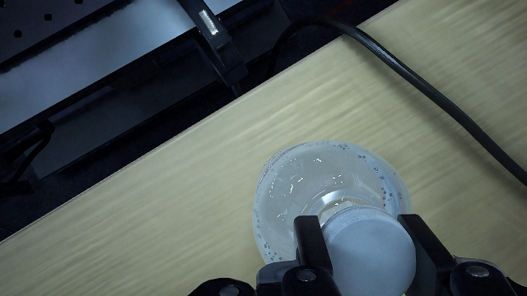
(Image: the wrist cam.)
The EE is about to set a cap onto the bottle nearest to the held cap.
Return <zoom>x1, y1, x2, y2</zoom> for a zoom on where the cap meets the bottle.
<zoom>280, 126, 450, 296</zoom>
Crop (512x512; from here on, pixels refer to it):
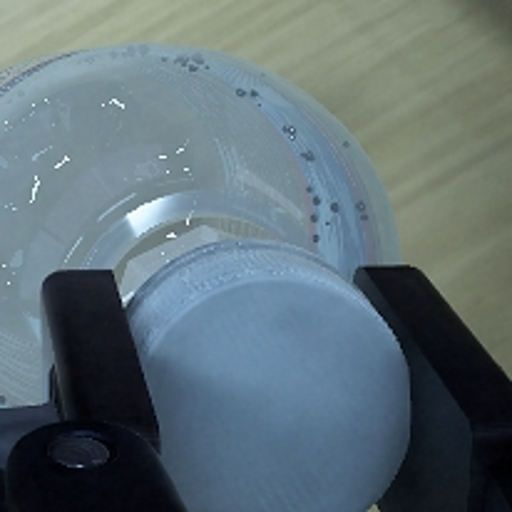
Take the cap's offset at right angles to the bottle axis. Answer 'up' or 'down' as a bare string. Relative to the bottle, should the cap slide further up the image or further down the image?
up
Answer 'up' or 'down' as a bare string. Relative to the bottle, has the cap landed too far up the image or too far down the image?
down
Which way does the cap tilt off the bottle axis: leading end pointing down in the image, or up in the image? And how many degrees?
4° up
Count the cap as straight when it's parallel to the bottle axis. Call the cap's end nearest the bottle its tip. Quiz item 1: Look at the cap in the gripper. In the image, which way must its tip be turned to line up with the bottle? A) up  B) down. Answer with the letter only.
B
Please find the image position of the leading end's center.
(245, 377)
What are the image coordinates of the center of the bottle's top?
(223, 346)
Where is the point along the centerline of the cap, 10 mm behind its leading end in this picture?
(267, 406)
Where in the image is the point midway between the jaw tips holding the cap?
(227, 350)
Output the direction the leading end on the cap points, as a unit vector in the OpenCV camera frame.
[-0.01, -0.07, 1.00]
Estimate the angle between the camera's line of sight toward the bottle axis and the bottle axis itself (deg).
14
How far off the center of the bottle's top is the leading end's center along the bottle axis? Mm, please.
Can't tell exactly from nearly end-on: roughly 0 to 15 mm. A side view would settle it.
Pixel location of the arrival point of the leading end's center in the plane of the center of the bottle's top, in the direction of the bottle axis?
(238, 370)
